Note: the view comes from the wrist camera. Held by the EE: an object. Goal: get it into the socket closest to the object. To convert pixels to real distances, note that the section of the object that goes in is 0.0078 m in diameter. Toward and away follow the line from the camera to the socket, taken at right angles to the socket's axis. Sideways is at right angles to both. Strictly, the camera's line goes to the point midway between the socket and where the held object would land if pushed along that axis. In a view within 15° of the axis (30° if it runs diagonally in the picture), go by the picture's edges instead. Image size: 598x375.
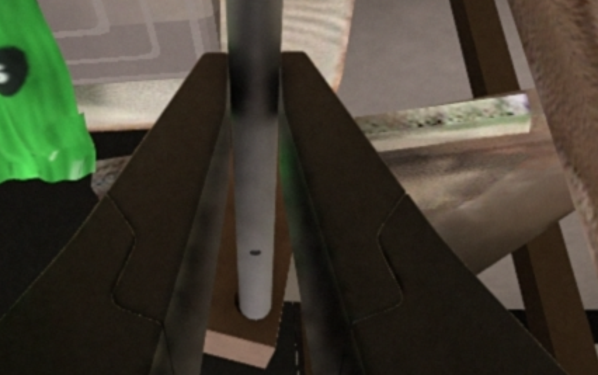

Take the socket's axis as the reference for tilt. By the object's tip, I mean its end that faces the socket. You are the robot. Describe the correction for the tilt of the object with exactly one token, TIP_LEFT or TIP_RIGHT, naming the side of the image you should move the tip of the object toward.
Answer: TIP_LEFT

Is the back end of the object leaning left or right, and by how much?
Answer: Left, 8°

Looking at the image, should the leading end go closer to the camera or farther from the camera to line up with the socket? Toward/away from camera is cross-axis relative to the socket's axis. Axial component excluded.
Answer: Farther
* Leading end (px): (255,305)
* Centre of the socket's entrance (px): (251,300)
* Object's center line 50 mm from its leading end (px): (254,214)
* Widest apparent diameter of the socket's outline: 36 px
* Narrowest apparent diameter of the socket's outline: 34 px
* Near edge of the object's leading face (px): (249,319)
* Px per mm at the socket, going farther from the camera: 3.8
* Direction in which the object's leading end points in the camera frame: [0.03, 0.61, 0.79]
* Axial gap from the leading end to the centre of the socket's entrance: 8.4 mm
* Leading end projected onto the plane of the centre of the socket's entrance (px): (250,316)
